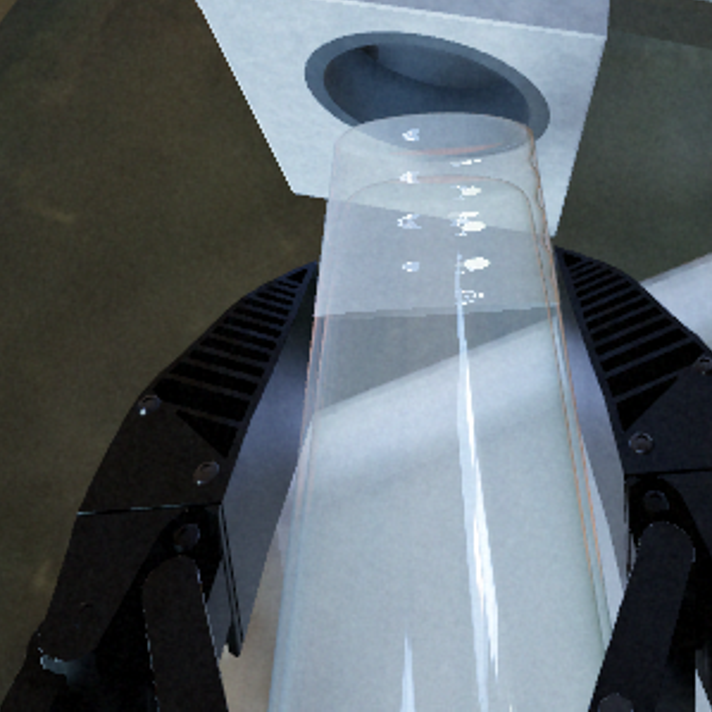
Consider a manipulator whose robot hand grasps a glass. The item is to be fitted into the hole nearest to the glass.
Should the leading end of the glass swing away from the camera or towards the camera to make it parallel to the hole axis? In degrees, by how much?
away, 10°
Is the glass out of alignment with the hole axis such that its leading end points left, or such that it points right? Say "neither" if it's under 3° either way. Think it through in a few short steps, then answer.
Leading end at (434,136)
50 mm back along its center line: (439,366)
If it were straight, that would be at (386,358)
The difference has a component of 55.9 px right
At about 4.7 px/mm, that's 55.9 / 4.7 = 11.9 mm
Its tail end leans asin(11.9 / 50) = 14° that way, so its leading end points left
Final answer: left
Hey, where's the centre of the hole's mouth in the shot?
(425,101)
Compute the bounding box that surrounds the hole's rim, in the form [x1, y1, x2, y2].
[323, 43, 529, 149]
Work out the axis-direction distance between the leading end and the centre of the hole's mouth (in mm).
8.7 mm
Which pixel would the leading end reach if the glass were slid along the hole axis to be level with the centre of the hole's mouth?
(441,104)
